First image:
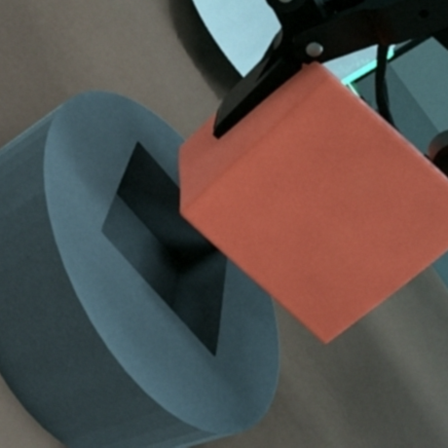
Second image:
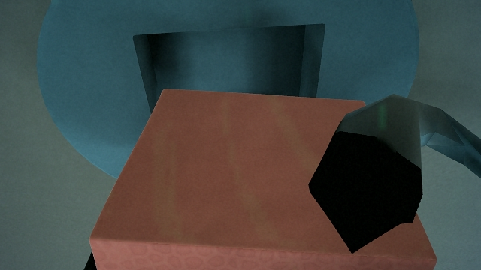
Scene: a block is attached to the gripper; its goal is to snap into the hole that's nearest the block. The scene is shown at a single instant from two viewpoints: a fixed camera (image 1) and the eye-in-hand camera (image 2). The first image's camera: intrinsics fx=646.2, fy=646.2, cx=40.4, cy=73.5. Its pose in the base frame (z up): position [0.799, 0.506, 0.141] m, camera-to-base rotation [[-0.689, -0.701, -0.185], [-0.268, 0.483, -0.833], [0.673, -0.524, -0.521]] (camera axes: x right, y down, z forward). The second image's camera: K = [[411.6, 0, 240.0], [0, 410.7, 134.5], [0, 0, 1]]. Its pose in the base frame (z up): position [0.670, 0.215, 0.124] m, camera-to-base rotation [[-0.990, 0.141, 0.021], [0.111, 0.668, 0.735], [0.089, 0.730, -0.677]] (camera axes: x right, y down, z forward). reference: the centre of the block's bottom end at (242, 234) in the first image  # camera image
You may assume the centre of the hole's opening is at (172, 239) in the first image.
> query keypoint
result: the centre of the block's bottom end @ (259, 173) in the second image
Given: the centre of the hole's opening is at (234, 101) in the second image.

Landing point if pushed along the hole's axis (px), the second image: (250, 115)
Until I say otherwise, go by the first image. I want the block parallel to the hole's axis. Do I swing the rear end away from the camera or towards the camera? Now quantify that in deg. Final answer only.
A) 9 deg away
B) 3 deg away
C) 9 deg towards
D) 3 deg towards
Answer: C
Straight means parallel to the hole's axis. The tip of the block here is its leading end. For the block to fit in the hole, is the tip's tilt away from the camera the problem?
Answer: No
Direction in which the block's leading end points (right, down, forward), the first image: [-0.64, 0.71, 0.30]
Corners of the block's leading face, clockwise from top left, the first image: (177, 147), (292, 249), (325, 345), (178, 213)
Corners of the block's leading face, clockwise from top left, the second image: (161, 87), (368, 97), (337, 242), (174, 232)
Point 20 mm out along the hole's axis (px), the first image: (215, 217)
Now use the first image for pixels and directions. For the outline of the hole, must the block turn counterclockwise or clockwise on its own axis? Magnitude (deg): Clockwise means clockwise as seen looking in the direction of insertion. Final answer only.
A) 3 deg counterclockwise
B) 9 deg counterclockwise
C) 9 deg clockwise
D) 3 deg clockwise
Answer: A
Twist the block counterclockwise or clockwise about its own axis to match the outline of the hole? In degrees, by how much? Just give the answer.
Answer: 3 deg counterclockwise
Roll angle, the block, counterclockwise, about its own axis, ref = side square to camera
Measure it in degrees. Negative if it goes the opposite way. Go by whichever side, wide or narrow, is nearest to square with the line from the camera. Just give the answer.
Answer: 23
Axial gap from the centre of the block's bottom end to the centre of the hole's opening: 28.0 mm
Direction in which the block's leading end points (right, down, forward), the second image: [0.06, -0.54, 0.84]
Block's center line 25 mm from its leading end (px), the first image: (296, 187)
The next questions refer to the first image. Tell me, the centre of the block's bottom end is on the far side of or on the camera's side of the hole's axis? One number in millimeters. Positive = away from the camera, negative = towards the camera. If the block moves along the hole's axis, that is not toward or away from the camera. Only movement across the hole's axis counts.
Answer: -3.8
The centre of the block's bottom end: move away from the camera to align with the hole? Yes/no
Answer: Yes
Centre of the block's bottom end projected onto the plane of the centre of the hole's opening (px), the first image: (179, 263)
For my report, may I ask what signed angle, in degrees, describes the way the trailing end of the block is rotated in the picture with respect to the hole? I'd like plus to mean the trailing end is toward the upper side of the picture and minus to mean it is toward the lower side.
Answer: +14°
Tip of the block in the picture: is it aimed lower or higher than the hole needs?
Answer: lower
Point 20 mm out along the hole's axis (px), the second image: (239, 141)
